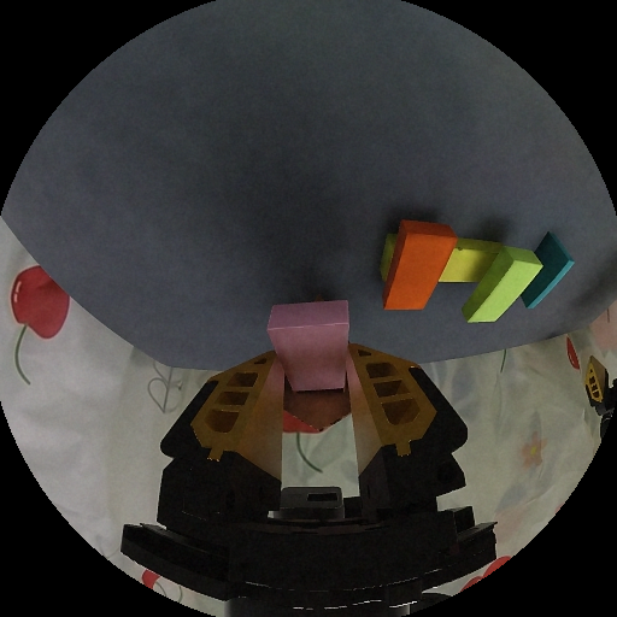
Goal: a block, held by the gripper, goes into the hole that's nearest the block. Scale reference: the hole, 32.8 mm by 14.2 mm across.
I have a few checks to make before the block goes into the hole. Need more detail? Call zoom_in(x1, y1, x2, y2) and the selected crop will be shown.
zoom_in(250, 300, 380, 430)
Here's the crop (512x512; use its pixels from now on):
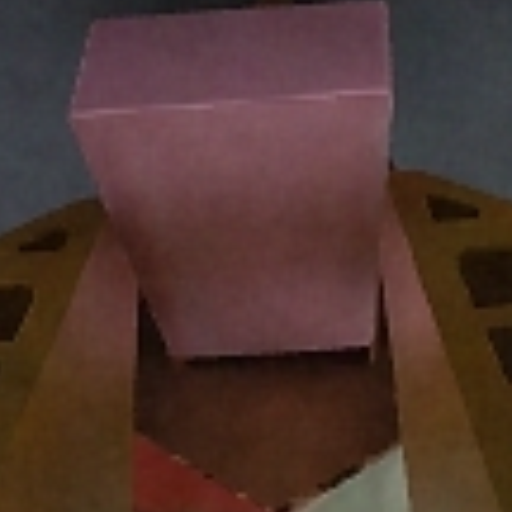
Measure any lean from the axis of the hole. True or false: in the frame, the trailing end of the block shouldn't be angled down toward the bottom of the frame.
False
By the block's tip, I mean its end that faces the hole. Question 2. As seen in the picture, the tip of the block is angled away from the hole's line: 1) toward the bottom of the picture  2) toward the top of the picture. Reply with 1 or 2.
1
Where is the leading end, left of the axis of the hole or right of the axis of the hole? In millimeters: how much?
0.3 mm left
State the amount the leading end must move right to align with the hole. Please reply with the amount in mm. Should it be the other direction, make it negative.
+0.3
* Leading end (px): (272, 320)
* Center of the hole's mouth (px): (275, 324)
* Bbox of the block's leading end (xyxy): [172, 278, 376, 360]
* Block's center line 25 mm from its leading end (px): (261, 242)
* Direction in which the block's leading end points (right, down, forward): [0.10, 0.68, 0.73]
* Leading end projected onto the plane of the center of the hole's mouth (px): (273, 323)
